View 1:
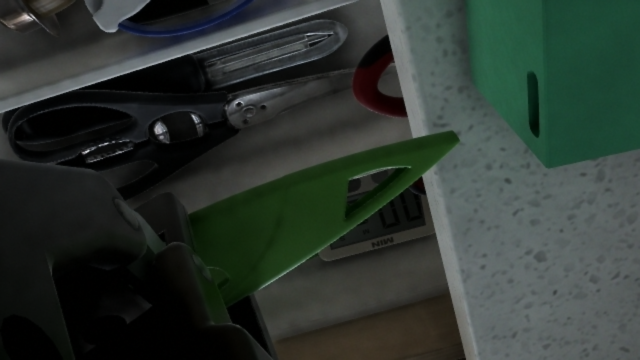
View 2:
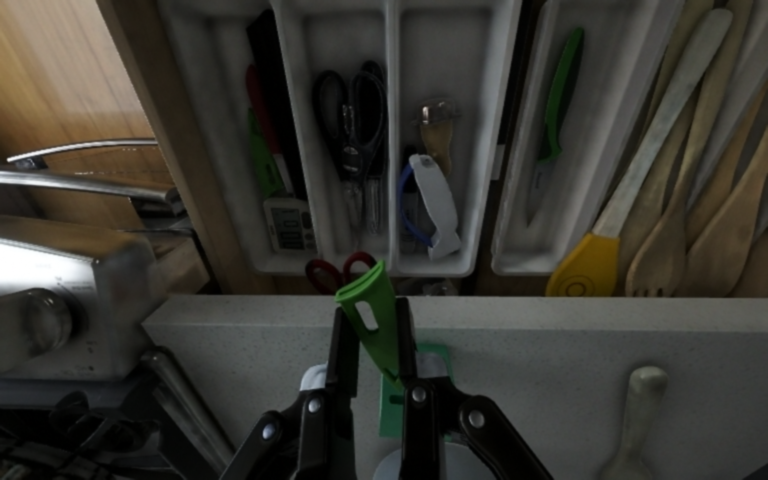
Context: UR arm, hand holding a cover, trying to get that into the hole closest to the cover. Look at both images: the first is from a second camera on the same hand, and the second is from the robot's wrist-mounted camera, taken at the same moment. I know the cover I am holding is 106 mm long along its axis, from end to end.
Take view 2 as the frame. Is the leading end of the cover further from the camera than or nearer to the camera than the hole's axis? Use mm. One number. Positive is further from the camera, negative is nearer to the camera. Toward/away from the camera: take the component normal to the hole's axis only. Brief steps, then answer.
View 2: leading end at [399, 389], hole at [400, 399]
View 1: leading end at [456, 135], hole at [533, 104]
Let g be the gap along the axis, d the offset away from view 2's camera, and s the offset to the right in view 2
s ≈ -1.3 mm
In view 2 it looks 5.7 mm out along the axis: 0.49 g + 0.87 d + 0.01 s = 5.7
In view 1 it looks 16.6 mm out along the axis: 0.95 g + 0.26 d - 0.19 s = 16.6
Solving: g = 18.2 mm, d = -3.7 mm
So: -3.7
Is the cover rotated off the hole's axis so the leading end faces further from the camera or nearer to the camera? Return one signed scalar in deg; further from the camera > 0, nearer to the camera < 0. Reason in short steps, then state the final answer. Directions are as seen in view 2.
Leading end at [399, 389]
50 mm back along its center line: [386, 343]
If it were straight, that would be at [407, 338]
The difference has a component of 7.6 px nearer to the camera
At about 1.47 px/mm, that's 7.6 / 1.47 = 5.2 mm
Its rear end leans asin(5.2 / 50) = 6° that way, so its leading end points further from the camera
So: 6
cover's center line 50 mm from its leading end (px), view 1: [253, 235]
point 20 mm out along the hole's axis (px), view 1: [444, 124]
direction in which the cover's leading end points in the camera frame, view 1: [0.89, -0.44, -0.09]
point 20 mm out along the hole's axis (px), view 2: [402, 383]
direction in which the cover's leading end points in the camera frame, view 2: [0.19, 0.83, 0.53]
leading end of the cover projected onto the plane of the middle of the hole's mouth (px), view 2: [397, 404]
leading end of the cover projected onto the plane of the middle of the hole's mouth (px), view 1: [539, 117]
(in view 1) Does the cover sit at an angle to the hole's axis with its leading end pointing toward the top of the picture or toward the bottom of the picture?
up
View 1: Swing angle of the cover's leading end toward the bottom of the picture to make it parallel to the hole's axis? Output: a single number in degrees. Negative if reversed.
14
